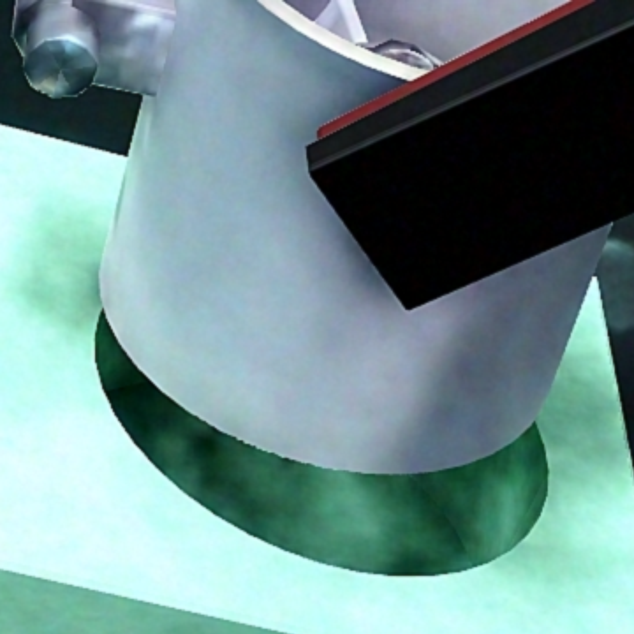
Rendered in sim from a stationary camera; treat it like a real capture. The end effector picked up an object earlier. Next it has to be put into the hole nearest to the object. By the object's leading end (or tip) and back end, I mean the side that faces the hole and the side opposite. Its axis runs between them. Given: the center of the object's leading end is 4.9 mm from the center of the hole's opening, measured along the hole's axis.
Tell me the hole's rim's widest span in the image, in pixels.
482 px
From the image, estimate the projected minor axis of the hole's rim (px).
283 px
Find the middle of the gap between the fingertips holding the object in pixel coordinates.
(320, 55)
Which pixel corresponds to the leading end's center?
(326, 321)
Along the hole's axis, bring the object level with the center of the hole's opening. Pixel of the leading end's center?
(312, 351)
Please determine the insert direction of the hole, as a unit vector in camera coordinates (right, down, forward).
[-0.35, 0.73, 0.59]
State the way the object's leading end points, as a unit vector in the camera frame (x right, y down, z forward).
[-0.25, 0.75, 0.61]
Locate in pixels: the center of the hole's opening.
(324, 405)
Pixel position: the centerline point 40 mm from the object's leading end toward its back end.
(411, 51)
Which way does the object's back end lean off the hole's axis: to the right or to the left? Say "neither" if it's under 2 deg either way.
left
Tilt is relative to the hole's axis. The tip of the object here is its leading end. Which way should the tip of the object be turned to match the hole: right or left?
Left
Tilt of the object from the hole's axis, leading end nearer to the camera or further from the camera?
further
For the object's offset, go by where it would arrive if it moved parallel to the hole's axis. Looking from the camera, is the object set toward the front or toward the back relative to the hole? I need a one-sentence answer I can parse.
It is set toward the back.
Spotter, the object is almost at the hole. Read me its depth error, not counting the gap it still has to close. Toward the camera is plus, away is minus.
-9.0 mm
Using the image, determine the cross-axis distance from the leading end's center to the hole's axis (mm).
9.9 mm
